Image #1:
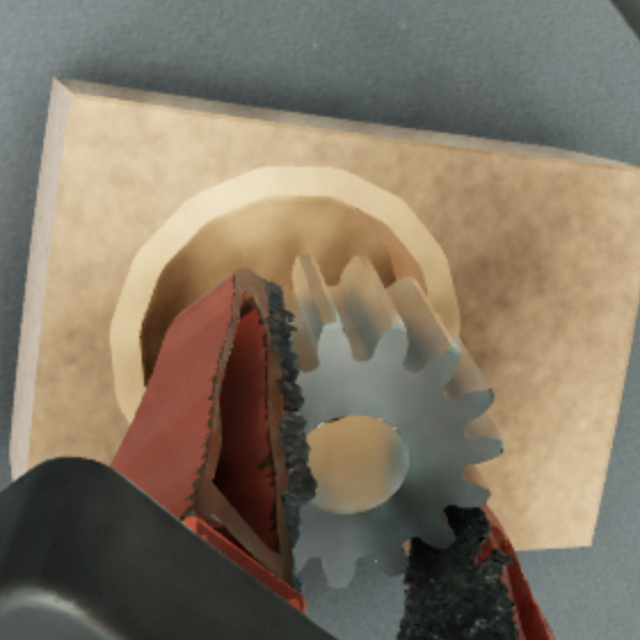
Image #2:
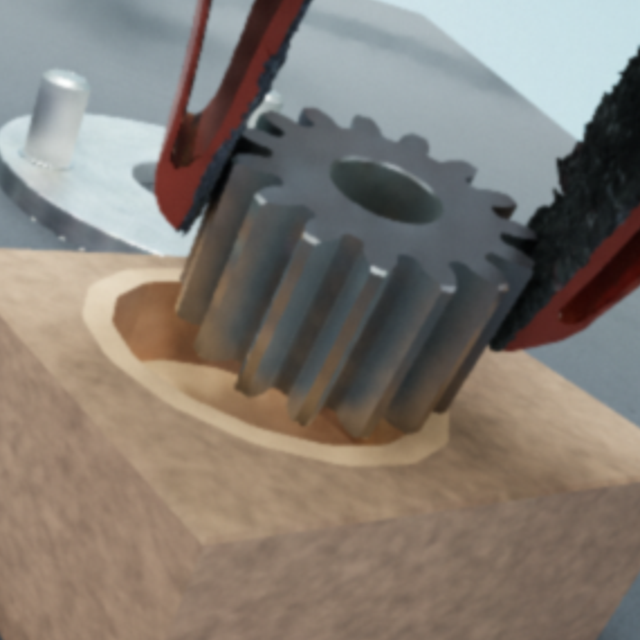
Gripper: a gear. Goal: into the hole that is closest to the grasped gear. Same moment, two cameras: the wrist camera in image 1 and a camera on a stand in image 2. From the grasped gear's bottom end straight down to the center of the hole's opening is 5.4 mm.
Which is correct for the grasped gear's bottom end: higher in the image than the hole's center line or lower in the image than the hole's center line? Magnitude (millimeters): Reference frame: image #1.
Lower, 4.5 mm

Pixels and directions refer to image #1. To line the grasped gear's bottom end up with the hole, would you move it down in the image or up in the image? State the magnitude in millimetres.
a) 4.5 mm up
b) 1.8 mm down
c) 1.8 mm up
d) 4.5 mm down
a

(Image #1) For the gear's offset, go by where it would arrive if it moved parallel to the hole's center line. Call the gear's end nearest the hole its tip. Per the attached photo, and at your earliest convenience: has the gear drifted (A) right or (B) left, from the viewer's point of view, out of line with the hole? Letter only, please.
A

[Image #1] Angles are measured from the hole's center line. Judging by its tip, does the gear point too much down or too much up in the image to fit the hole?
up

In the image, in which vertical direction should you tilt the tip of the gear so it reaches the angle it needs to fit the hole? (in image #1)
Down

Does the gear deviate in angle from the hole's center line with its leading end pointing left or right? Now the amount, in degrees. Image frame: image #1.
Right, 9°

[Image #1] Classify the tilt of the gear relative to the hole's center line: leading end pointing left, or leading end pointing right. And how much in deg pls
Right, 9°
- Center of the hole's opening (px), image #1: (292, 344)
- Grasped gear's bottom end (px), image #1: (321, 379)
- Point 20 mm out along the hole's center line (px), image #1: (332, 383)
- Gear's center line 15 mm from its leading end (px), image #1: (337, 427)
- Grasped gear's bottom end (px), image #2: (313, 336)
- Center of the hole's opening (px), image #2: (265, 354)
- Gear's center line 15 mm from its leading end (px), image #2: (354, 253)
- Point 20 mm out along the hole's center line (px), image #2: (314, 232)
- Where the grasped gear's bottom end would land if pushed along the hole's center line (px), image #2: (300, 367)
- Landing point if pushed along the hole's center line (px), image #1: (311, 369)
